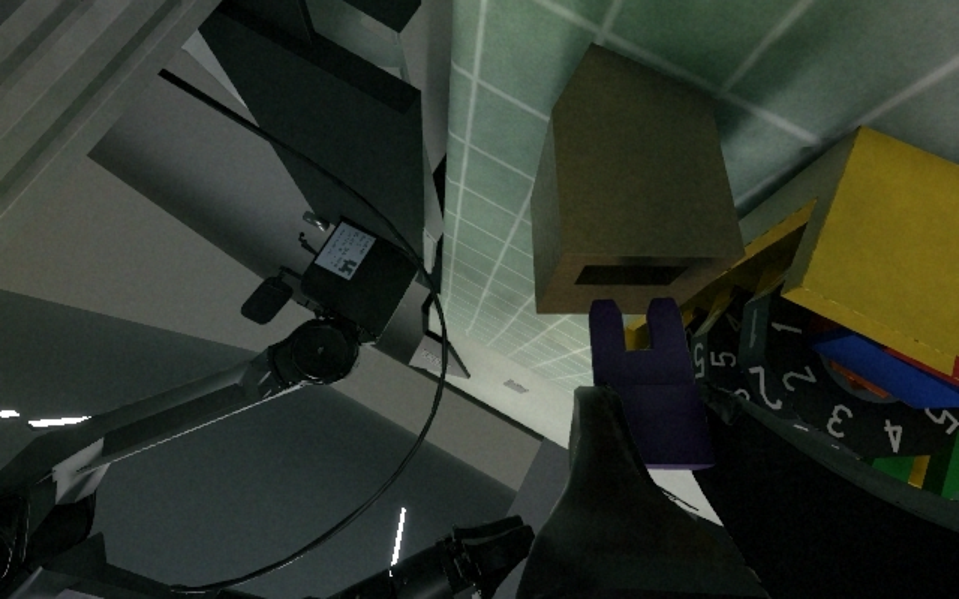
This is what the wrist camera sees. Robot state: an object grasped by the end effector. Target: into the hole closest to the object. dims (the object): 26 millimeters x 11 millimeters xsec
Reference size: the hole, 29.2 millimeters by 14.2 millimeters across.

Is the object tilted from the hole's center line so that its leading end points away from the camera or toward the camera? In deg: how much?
away, 6°

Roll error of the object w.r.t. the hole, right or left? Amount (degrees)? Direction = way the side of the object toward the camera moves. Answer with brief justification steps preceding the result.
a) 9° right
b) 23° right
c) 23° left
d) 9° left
Across its leading end, its midline runs from [590, 301] to [673, 298]
Matched to the hole, that would run from [591, 298] to [671, 301]
So it's rolled about 9° left
So: d

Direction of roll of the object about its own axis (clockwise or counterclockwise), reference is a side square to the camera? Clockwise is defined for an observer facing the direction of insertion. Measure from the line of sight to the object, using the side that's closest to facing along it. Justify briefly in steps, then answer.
Across its leading end, its midline runs from [590, 301] to [673, 298]
Square to the camera, that would run from [590, 304] to [675, 294]
So it's rolled about 12° clockwise
So: clockwise

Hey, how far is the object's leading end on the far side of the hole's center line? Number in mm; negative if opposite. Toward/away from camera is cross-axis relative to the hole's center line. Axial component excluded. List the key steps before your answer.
Leading end at [631, 300], hole at [629, 275]
Gap along the axis ≈ 5.2 mm
Pushed straight in, it lands at [629, 283]
Its miss has a component of 7.9 px away from the camera
Scale that way ≈ 1.24 px/mm
Offset = 7.9 / 1.24 = 6.4 mm
So: 6.4

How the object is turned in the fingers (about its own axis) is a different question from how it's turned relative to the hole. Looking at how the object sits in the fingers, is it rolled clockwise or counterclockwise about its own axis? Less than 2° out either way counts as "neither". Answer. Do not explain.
counterclockwise

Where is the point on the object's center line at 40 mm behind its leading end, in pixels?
[650, 438]

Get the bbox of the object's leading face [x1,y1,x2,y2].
[590, 295, 675, 304]

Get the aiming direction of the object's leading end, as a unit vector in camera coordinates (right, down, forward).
[0.03, -0.90, 0.44]

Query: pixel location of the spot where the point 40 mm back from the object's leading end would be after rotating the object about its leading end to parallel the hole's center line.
[650, 440]
